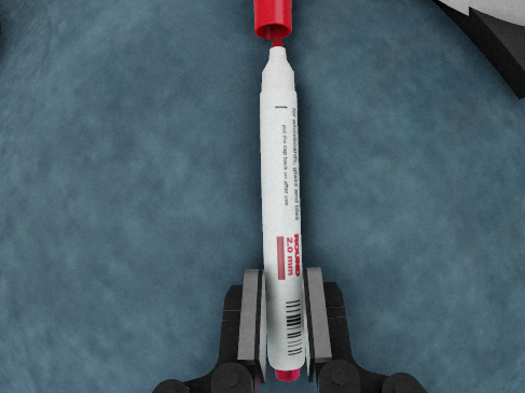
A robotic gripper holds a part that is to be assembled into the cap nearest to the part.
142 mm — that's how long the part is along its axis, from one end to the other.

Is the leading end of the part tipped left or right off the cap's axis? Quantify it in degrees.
1 deg right

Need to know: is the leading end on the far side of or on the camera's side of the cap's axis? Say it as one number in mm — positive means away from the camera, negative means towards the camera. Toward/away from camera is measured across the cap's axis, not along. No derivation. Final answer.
2

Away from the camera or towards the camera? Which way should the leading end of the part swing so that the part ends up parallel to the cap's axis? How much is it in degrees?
1 deg towards

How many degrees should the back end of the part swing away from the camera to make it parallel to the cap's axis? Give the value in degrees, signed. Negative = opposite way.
1

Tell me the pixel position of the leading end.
(277, 37)

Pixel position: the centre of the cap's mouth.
(273, 31)

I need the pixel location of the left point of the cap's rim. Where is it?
(256, 32)

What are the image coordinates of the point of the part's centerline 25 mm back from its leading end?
(278, 91)

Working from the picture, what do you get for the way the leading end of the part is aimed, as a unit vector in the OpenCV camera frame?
[-0.03, -1.00, -0.08]

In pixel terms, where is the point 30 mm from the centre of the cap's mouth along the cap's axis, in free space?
(274, 97)

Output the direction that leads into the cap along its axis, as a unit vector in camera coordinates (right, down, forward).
[-0.04, -0.99, -0.10]

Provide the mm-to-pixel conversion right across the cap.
2.4

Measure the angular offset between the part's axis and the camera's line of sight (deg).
61

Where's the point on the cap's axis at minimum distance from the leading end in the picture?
(273, 36)

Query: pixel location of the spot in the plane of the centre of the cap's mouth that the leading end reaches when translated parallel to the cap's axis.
(277, 33)
